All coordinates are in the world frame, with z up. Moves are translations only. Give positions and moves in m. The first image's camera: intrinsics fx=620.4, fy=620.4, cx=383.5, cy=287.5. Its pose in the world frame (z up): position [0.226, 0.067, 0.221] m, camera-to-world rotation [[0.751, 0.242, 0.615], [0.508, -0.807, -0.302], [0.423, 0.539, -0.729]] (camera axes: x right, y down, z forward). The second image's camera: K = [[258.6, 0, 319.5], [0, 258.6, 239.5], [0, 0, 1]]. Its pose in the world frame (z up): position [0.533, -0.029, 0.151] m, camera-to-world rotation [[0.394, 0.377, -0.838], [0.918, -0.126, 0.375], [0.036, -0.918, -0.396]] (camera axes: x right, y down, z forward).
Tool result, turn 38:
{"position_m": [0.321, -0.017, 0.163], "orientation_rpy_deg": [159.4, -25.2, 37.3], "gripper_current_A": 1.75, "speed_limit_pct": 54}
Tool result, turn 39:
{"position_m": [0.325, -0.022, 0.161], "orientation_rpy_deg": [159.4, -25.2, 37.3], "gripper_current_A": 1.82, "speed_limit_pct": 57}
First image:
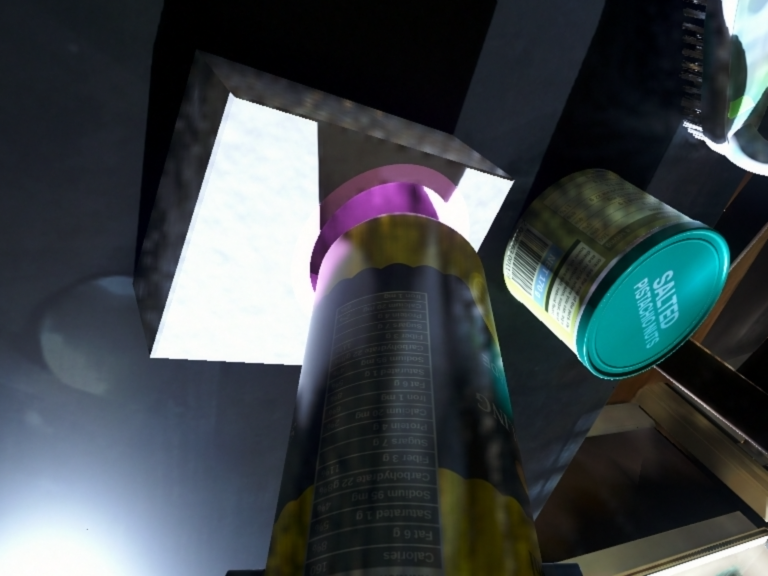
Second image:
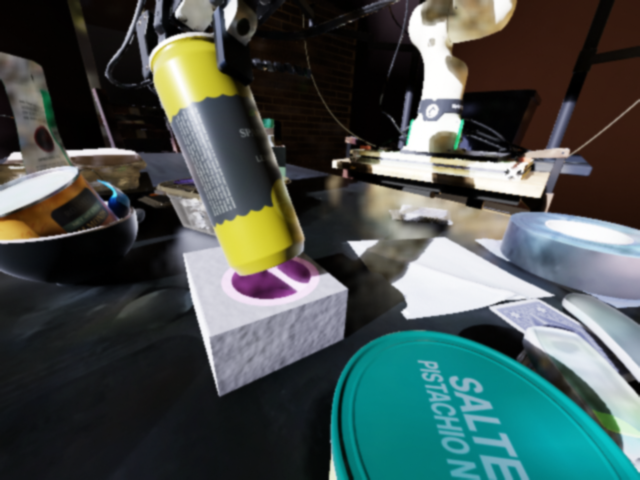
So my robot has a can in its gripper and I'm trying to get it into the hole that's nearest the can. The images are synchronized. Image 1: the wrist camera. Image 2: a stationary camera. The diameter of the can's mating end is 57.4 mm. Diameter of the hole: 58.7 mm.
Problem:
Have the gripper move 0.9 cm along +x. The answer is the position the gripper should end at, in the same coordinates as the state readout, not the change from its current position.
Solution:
[0.334, -0.022, 0.161]

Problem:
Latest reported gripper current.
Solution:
1.82 A

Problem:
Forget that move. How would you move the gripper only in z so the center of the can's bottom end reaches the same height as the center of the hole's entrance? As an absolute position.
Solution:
[0.325, -0.022, 0.149]

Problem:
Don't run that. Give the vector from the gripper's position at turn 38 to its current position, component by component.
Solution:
[0.004, -0.005, -0.002]
